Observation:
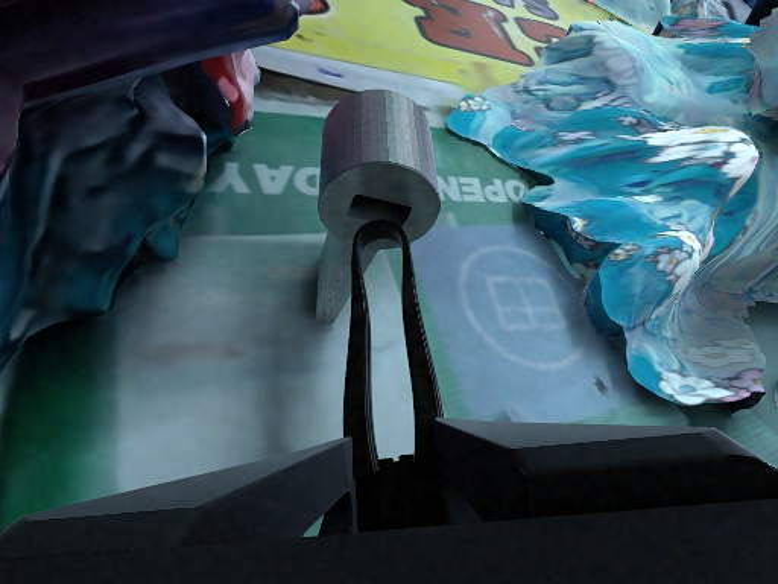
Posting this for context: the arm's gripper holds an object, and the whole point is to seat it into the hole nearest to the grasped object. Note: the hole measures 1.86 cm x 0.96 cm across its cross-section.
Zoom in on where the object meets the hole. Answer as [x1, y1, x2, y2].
[200, 120, 520, 440]
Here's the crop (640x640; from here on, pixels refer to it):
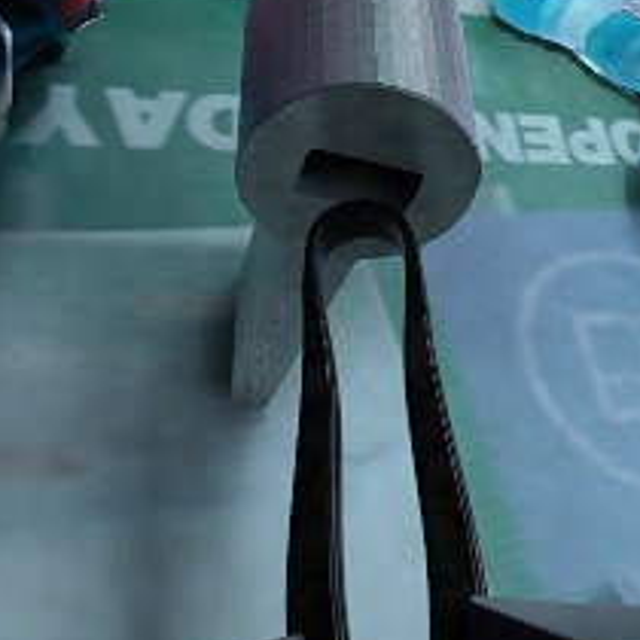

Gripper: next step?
Swing the object's back end 2° toward the viewer, pivoting on its leading end. Twist it 25° clockwise, as seen from its back end. Move the object 4 mm toward the viewer. Then slide it straight in.
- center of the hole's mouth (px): [359, 182]
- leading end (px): [358, 214]
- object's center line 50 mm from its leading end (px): [381, 520]
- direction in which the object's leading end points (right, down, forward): [-0.07, -0.85, 0.53]
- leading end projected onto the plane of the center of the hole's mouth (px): [358, 201]
